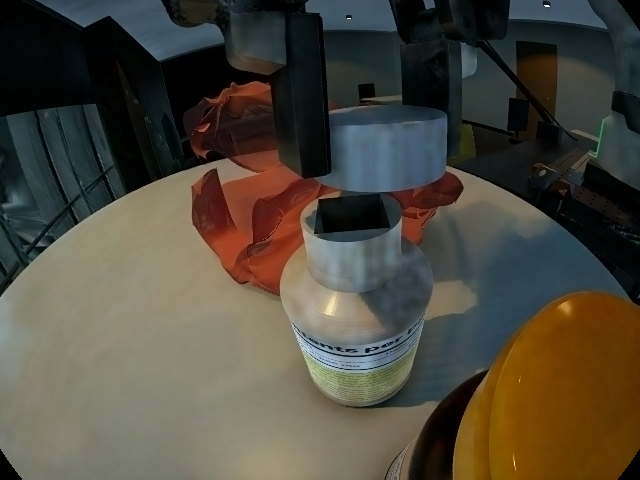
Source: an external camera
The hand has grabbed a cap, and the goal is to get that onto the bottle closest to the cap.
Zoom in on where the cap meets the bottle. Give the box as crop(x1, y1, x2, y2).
crop(270, 30, 520, 280)
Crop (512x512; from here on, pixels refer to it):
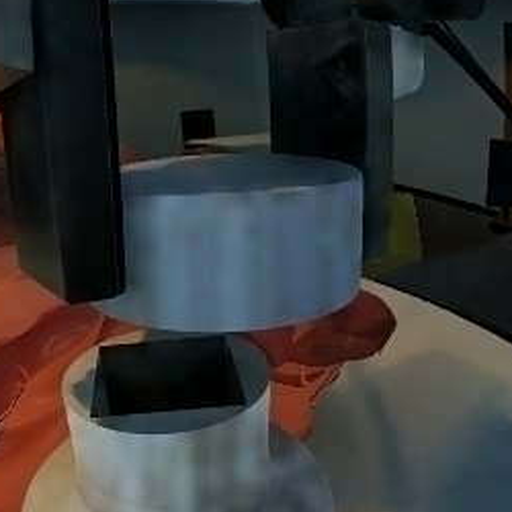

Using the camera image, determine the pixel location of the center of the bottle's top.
(165, 372)

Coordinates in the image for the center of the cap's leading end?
(222, 275)

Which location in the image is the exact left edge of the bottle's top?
(62, 378)

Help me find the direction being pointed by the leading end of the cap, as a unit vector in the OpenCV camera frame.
[0.14, 0.82, 0.56]

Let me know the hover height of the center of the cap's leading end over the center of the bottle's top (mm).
12.8

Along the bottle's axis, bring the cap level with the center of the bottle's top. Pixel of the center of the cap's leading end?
(225, 353)

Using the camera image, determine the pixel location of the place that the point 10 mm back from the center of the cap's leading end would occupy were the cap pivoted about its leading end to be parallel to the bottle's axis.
(218, 207)

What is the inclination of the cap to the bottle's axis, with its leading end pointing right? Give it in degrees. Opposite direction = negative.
0

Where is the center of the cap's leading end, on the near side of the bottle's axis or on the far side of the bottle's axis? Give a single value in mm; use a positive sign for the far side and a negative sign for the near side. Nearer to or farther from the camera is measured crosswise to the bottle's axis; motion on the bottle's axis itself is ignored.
4.8

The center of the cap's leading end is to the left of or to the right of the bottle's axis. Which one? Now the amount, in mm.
9.3 mm right

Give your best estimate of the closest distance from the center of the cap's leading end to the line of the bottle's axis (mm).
10.4
